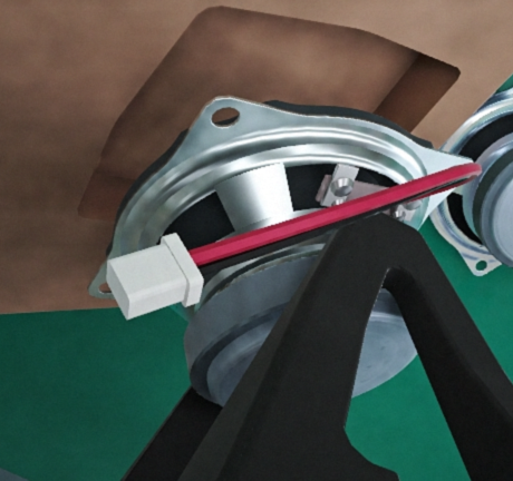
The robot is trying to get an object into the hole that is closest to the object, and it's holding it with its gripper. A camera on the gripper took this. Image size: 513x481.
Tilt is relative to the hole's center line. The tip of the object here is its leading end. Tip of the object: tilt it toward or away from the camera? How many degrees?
Toward, 6°

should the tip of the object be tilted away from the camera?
no

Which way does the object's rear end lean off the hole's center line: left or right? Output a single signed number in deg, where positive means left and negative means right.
2

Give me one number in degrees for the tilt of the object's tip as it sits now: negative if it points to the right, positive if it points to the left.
-2°

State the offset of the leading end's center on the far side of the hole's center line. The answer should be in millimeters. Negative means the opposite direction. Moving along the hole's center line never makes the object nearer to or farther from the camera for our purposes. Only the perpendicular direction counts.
0.9

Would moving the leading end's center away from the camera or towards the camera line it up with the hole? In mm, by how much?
towards, 0.9 mm

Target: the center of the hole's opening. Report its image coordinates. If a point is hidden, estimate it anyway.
[268, 144]

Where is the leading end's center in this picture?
[276, 218]

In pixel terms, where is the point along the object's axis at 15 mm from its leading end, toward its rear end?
[293, 278]

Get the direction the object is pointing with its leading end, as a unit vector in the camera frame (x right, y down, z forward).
[-0.25, -0.82, 0.52]

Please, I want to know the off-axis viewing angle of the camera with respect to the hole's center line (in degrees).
57°

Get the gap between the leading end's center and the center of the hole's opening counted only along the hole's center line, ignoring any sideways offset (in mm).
17.4 mm

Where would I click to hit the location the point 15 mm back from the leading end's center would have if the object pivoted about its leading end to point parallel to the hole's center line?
[297, 280]

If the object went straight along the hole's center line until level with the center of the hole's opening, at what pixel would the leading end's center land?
[254, 151]

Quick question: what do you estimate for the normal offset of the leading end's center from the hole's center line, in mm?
3.6 mm
